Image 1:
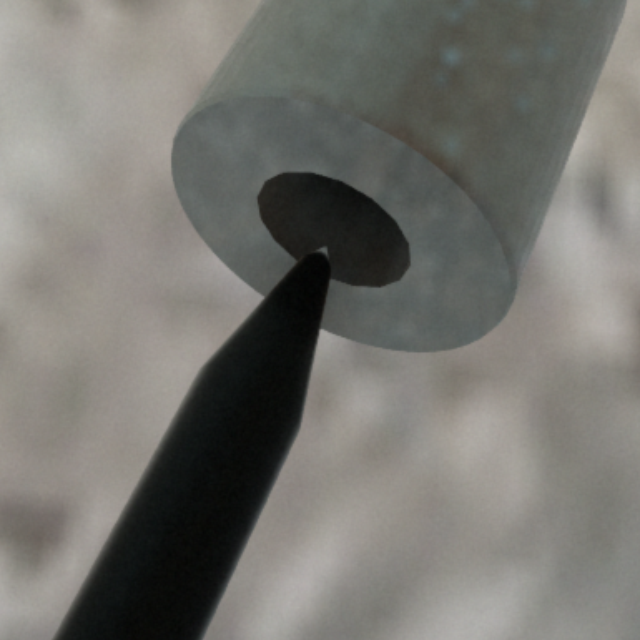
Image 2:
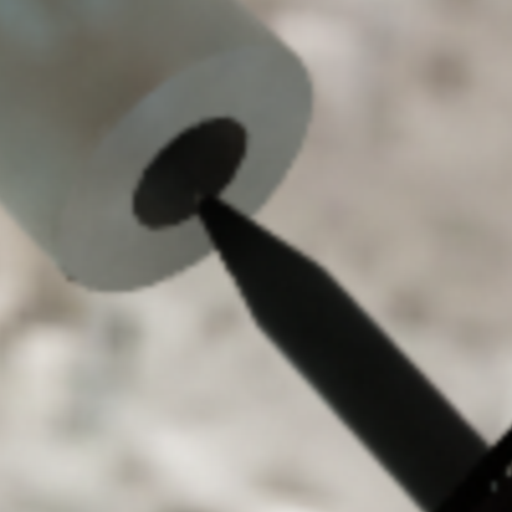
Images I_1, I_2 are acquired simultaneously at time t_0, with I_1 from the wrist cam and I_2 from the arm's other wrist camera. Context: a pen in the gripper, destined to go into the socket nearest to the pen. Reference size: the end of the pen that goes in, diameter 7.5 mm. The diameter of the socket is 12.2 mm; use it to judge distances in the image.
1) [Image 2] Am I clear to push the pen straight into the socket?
Not yet. Swing the pen's tail end 3 deg away from the camera, pivoting on its leading end. Then slide it straight in.
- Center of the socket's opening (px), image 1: [332, 230]
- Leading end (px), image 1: [326, 245]
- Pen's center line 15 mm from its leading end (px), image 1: [240, 416]
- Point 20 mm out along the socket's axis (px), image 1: [211, 464]
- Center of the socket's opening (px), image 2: [191, 173]
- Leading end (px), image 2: [195, 192]
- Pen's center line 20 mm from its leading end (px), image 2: [337, 348]
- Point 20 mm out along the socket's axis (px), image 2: [339, 324]
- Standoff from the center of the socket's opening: 2.4 mm
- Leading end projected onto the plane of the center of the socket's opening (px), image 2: [178, 175]
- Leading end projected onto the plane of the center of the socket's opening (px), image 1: [339, 220]
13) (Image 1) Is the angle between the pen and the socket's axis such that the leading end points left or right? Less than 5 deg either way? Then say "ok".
ok
